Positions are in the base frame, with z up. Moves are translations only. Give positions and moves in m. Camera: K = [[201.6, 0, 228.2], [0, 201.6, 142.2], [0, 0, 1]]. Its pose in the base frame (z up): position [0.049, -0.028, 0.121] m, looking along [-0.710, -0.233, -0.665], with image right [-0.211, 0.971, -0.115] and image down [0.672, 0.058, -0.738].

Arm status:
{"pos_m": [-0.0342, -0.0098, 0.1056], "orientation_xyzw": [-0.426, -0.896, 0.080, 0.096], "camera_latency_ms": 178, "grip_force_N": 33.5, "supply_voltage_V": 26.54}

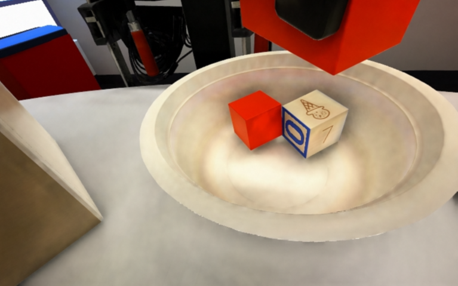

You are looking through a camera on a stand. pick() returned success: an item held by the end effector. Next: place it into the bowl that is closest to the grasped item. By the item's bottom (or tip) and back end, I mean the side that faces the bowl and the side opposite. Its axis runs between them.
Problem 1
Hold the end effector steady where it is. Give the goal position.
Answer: [-0.0342, -0.0098, 0.1056]

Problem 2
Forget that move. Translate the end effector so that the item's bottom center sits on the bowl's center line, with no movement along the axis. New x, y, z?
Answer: [-0.0406, -0.0196, 0.1056]
